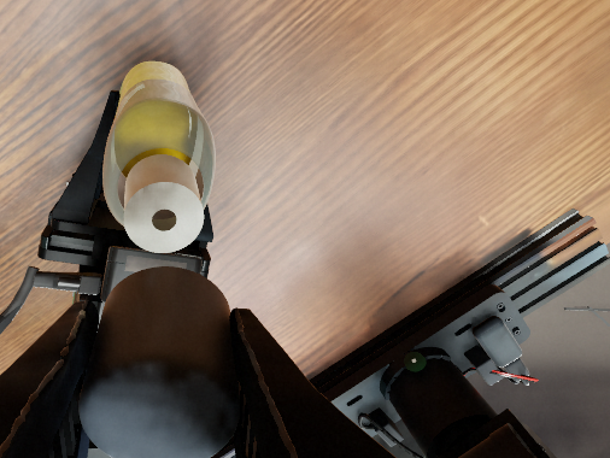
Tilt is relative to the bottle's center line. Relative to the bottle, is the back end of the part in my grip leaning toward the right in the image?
No

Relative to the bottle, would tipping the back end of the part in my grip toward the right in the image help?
Yes

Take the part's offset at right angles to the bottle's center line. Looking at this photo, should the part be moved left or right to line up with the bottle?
It should be moved right.

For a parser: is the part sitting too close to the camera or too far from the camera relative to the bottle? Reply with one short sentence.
It is too far from the camera.
